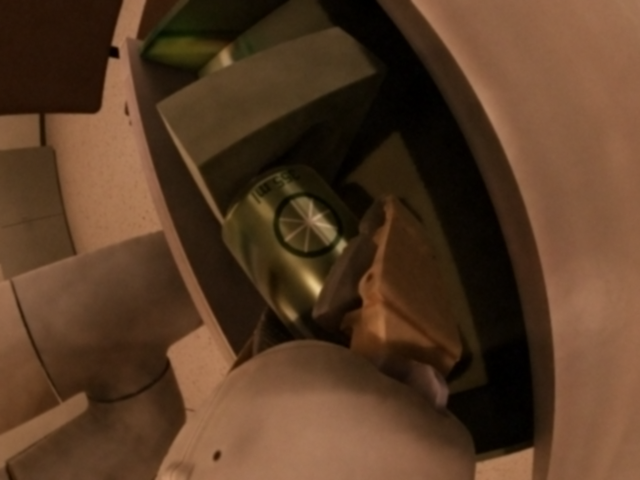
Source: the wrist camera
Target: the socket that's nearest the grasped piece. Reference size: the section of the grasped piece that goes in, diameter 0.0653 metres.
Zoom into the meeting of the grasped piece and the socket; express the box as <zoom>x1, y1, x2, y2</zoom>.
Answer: <zoom>70, 70, 360, 360</zoom>
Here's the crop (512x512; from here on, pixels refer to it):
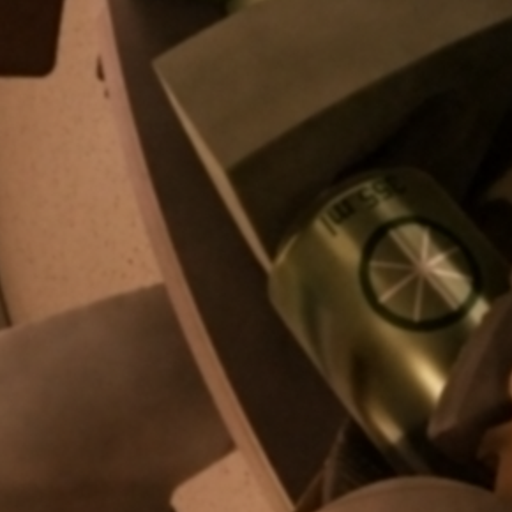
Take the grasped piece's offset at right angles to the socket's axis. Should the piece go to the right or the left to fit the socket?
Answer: It should go to the right.
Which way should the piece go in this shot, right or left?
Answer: It should go right.
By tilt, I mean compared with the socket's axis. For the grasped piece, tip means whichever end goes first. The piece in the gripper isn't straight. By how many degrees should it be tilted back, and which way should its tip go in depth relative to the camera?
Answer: 6°, tip toward the camera
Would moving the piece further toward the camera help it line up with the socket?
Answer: No
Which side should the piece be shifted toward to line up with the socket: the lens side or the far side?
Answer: the far side
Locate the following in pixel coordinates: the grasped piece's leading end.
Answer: [338, 223]
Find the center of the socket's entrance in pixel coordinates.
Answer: [403, 162]
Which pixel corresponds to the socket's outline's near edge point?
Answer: [384, 123]
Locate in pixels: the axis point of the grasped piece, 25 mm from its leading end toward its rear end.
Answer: [383, 280]
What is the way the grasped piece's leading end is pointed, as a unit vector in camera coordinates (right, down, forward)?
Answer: [-0.63, -0.76, 0.18]
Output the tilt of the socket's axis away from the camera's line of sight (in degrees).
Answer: 70
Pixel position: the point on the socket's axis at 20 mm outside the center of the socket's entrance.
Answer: [439, 204]
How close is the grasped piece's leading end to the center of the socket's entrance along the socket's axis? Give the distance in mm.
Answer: 5 mm
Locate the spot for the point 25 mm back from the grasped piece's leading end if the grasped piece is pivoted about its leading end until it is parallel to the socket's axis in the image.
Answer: [385, 282]
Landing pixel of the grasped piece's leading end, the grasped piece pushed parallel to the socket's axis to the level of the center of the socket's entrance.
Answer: [330, 213]
